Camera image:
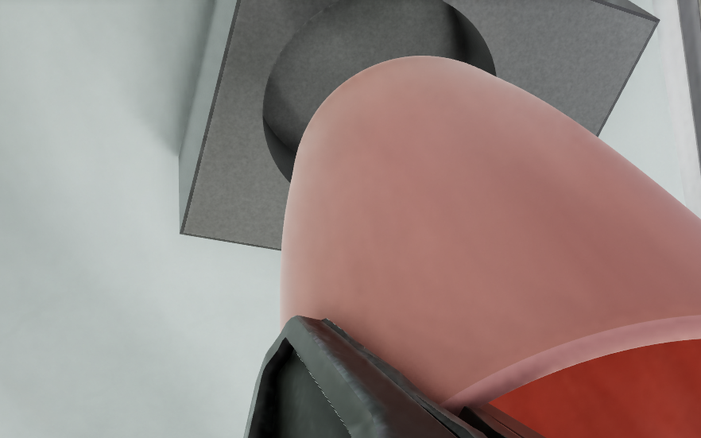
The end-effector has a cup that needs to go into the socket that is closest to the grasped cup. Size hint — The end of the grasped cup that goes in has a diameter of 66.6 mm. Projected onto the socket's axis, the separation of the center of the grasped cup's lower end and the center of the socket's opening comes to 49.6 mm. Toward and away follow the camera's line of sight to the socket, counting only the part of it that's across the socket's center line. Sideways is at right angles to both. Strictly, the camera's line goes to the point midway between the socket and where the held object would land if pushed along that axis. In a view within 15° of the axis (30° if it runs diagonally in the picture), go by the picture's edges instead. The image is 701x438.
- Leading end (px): [407, 161]
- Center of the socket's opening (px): [382, 111]
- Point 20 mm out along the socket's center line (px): [398, 141]
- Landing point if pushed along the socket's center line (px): [365, 82]
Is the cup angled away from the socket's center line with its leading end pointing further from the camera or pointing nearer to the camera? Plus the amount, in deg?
0°
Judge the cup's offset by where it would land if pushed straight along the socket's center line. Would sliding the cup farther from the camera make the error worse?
No
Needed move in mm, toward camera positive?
-11.0 mm
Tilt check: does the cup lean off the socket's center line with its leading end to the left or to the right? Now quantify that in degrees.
Right, 1°
